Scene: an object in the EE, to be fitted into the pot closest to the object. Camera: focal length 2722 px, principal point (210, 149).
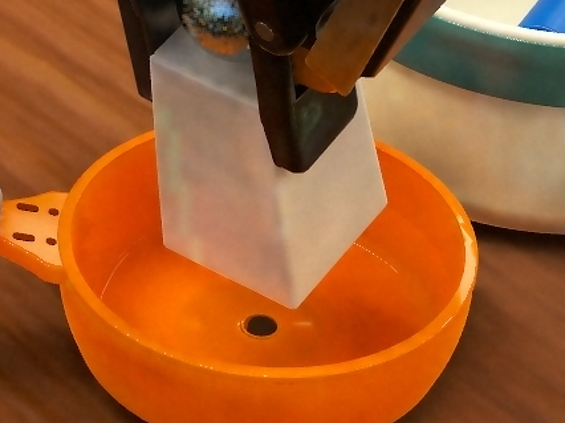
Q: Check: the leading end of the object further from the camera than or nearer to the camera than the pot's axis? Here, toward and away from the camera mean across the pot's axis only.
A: Nearer
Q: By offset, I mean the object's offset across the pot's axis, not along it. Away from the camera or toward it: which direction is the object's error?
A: Toward the camera.
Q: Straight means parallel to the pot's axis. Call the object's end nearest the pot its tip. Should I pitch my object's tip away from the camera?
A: No.
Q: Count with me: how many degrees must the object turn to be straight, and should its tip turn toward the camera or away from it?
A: 11 degrees, toward the camera.
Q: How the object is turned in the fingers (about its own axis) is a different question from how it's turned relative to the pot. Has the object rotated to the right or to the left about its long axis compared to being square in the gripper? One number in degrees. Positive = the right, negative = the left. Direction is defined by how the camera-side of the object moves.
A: 1
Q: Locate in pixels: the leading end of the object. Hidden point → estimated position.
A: (276, 226)
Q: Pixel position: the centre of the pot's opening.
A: (268, 238)
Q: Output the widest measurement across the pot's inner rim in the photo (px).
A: 394
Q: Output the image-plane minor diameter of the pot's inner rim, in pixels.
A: 241
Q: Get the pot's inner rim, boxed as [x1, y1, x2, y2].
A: [72, 124, 465, 366]
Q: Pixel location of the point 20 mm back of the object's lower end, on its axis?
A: (266, 162)
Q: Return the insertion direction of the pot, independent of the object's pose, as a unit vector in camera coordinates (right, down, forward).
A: [-0.05, 0.81, 0.59]
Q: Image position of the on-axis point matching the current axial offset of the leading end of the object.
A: (269, 221)
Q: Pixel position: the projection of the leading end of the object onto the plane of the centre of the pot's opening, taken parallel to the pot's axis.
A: (274, 243)
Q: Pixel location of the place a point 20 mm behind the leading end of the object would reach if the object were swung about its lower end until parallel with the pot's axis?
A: (282, 149)
